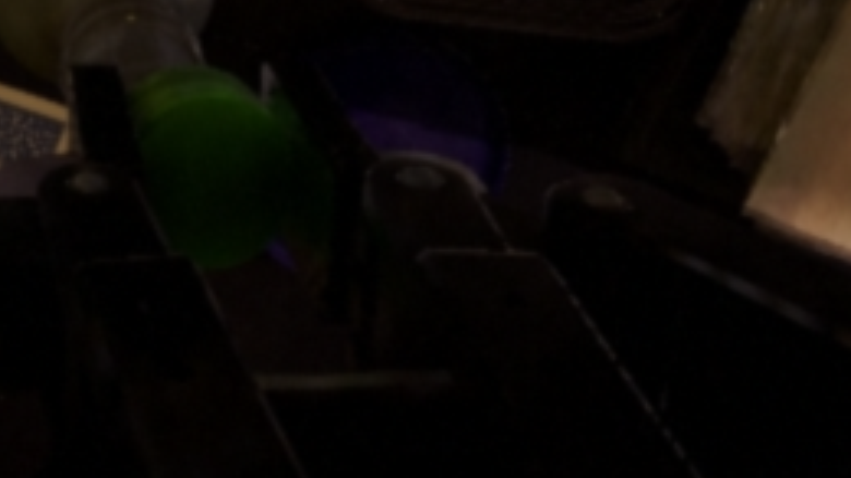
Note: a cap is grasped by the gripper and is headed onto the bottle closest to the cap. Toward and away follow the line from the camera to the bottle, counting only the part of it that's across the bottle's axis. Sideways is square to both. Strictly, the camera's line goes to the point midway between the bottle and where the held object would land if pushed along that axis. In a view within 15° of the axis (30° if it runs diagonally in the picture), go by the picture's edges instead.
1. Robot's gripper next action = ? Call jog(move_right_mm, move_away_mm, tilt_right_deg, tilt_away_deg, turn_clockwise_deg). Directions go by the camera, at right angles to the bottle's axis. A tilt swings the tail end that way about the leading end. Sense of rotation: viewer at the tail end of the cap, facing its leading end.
jog(-4.3, -4.2, -2, 8, 0)
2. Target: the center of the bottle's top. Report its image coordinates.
(148, 117)
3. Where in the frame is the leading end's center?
(188, 144)
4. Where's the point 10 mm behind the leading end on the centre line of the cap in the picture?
(200, 166)
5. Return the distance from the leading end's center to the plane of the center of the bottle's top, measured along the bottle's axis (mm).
4.7
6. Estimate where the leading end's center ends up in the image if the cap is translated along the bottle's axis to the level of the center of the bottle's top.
(182, 130)
